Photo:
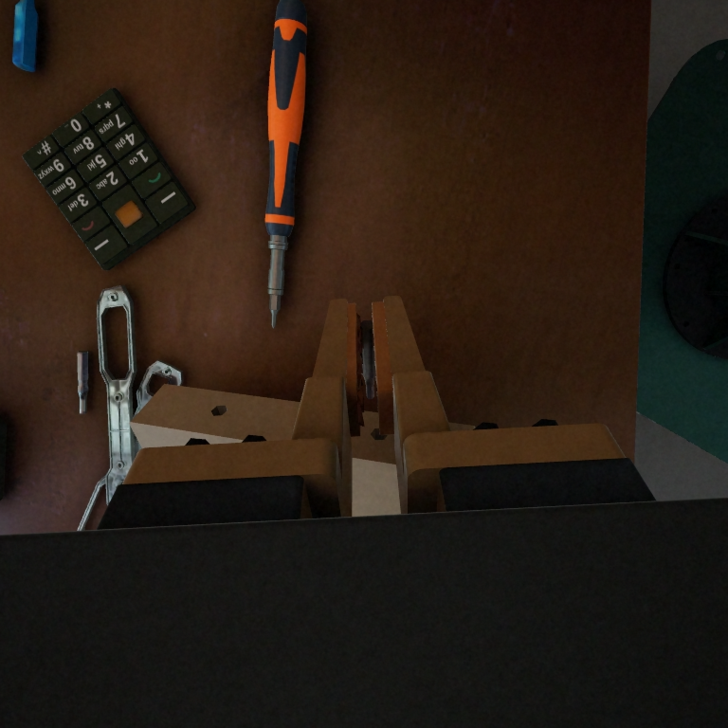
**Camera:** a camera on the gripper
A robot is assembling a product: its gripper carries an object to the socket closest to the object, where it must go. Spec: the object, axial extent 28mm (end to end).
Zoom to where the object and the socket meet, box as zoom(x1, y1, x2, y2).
zoom(250, 280, 440, 470)
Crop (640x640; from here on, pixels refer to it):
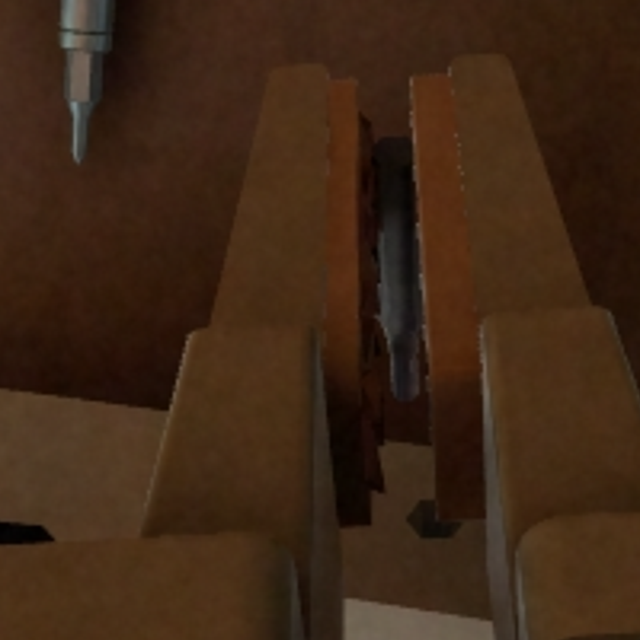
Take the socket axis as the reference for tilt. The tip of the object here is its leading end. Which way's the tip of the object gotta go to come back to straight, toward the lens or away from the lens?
Toward
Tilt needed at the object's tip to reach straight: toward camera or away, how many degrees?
Toward, 7°
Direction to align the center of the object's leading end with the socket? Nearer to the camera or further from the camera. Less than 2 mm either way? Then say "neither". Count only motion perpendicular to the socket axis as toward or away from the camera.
neither
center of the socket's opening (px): [436, 518]
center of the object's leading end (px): [405, 395]
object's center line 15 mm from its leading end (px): [400, 274]
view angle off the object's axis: 41°
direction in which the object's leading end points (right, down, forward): [0.04, 0.70, 0.71]
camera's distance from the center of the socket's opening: 14.7 cm
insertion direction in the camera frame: [0.06, 0.79, 0.62]
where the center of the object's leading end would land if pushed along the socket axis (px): [414, 515]
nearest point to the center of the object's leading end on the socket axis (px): [429, 398]
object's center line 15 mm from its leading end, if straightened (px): [396, 259]
